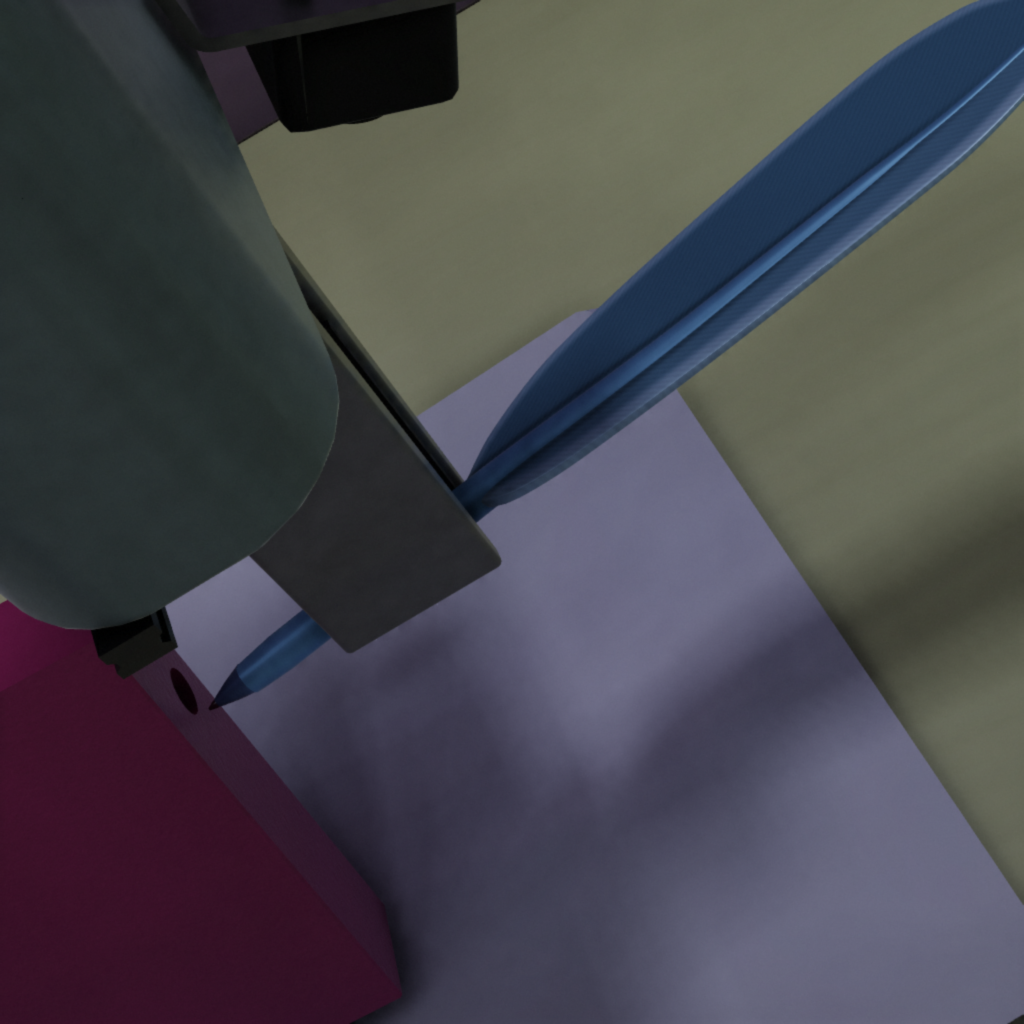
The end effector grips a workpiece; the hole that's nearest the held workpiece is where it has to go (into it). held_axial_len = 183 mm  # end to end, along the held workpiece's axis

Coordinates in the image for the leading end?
[209, 709]
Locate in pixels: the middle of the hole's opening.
[184, 691]
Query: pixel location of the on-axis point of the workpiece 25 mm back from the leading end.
[317, 621]
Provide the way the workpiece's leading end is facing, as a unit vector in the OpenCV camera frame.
[-0.76, 0.61, 0.22]
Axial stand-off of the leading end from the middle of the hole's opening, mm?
2.6 mm
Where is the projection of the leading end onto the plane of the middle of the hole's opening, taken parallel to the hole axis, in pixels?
[196, 716]
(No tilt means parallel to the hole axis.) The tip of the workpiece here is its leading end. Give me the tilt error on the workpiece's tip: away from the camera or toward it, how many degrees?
Away from the camera, 7°
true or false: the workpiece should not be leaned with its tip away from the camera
true
